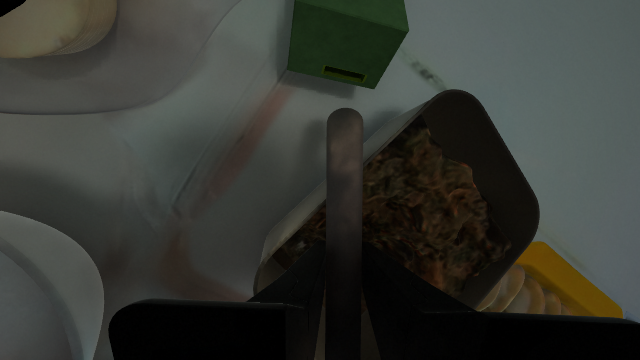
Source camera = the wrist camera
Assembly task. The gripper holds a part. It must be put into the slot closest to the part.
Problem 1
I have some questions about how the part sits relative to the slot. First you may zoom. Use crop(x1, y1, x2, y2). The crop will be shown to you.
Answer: crop(220, 40, 470, 290)
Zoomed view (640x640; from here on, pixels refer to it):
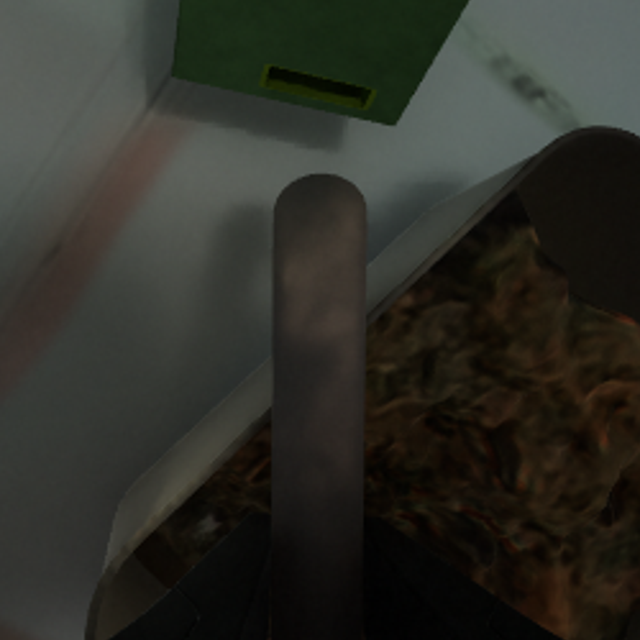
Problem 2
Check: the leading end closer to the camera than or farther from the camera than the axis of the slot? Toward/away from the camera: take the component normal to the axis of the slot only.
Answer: Farther
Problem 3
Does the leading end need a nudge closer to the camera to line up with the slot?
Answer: Yes
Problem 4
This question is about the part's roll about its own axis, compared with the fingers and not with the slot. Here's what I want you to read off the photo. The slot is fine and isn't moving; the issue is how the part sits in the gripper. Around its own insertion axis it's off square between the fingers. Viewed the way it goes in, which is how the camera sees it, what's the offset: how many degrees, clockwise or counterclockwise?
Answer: 6 degrees counterclockwise
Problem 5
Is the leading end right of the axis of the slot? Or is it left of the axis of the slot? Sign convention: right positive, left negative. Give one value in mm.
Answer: 0.5
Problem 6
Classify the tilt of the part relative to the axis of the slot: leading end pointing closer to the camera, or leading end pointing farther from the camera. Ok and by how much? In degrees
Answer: 1° closer
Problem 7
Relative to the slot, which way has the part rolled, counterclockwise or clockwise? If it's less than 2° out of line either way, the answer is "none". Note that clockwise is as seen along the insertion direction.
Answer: Counterclockwise
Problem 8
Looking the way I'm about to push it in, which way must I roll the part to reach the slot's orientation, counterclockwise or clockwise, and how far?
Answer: Clockwise, 19°.
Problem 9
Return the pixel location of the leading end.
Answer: [320, 174]
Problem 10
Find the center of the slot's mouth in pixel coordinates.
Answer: [318, 88]
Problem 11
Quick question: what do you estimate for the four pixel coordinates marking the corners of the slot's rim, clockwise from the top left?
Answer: [270, 65], [372, 89], [363, 108], [264, 86]
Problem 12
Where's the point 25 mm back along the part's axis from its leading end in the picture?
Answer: [319, 267]
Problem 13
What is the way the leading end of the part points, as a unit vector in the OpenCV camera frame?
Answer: [0.05, -0.92, 0.38]
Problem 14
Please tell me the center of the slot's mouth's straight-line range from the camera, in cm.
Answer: 15.5 cm
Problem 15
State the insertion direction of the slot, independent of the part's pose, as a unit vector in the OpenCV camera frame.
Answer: [0.05, -0.91, 0.40]
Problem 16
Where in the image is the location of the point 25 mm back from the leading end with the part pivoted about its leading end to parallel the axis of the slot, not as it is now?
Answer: [320, 266]
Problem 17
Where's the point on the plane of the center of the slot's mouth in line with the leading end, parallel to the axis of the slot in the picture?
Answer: [320, 96]
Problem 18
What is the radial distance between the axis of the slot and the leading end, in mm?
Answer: 2.5
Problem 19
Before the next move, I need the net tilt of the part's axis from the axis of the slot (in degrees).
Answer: 2
